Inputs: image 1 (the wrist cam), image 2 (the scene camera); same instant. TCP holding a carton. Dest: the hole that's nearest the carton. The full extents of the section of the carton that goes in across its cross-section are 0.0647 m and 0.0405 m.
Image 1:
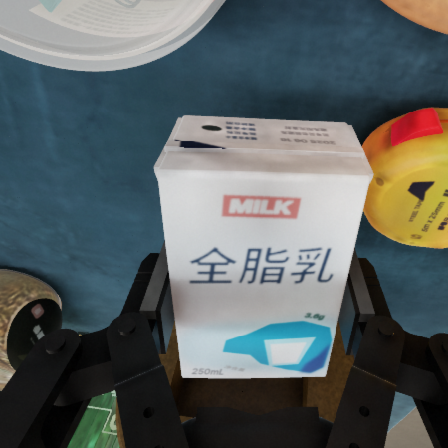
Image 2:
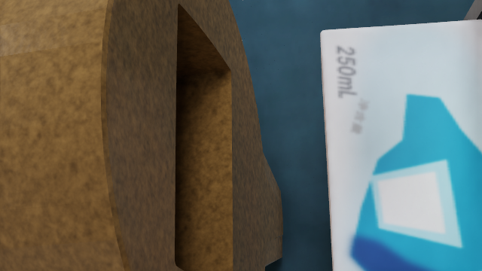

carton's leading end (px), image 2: [326, 168]
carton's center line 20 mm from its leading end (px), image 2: [404, 164]
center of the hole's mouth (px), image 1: [241, 372]
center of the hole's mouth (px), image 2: [206, 152]
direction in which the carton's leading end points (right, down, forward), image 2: [-0.99, 0.06, 0.09]

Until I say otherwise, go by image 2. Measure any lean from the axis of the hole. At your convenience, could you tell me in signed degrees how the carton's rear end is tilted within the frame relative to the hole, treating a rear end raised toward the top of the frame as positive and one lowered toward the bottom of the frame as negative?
-3°

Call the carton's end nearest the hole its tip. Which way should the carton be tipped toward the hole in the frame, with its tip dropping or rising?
dropping
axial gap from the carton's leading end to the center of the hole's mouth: 31.5 mm
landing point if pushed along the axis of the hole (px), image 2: [213, 180]

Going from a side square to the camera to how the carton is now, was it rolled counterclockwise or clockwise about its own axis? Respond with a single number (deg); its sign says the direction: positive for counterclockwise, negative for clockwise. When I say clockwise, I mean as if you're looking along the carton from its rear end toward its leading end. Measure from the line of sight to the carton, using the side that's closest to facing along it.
-10
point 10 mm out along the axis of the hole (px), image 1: [241, 365]

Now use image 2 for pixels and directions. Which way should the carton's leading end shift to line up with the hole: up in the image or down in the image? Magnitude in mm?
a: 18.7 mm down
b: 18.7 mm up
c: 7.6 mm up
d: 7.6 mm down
c

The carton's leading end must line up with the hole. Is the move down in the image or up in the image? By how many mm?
7.6 mm up
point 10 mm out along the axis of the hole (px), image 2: [242, 149]
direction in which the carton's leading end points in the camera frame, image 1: [-0.07, 0.85, 0.52]
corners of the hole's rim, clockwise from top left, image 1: [189, 322], [309, 337], [305, 433], [162, 413]
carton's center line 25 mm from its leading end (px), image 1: [257, 303]
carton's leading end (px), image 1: [255, 337]

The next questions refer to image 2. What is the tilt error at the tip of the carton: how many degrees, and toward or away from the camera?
10° toward the camera

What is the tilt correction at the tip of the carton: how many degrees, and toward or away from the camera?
10° away from the camera

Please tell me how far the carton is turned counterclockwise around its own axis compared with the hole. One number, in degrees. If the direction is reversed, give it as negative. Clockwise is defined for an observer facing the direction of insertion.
7
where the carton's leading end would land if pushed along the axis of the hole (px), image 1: [254, 363]
